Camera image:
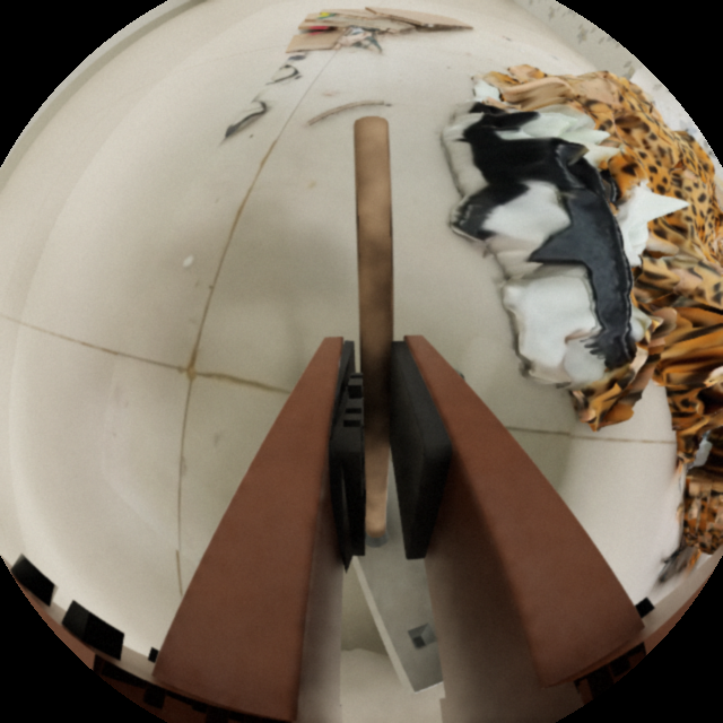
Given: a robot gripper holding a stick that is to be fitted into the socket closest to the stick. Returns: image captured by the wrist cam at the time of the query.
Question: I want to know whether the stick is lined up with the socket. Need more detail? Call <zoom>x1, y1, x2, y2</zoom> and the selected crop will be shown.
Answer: <zoom>340, 440, 460, 560</zoom>
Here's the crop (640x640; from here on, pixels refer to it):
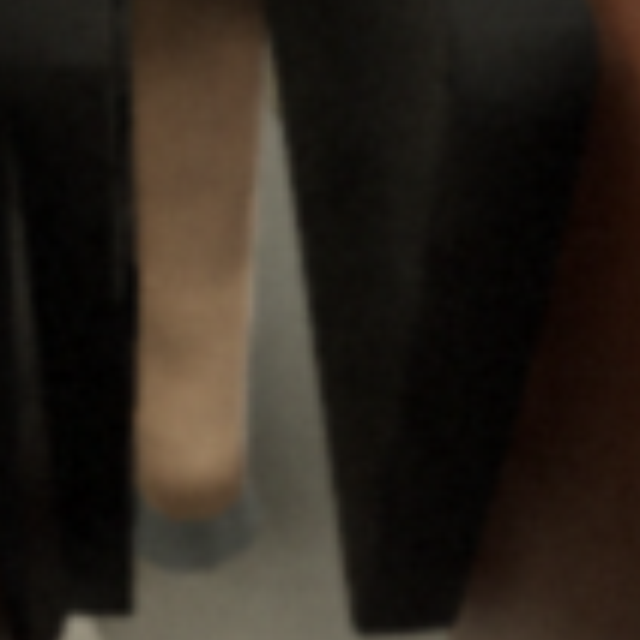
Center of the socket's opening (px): [191, 515]
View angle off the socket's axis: 32°
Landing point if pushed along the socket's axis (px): [191, 484]
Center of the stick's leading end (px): [191, 476]

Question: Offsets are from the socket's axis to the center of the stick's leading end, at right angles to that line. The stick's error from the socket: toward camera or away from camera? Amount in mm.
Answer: Away from camera, 2.6 mm.

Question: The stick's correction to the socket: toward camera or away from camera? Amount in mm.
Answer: Toward camera, 2.6 mm.
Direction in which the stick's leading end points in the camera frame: [0.03, 0.93, 0.36]
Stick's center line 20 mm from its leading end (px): [192, 278]
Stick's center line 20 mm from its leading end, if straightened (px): [186, 284]

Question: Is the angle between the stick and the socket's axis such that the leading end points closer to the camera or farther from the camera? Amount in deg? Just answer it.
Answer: 1° closer

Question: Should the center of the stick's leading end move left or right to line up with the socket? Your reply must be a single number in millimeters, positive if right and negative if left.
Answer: 0.0
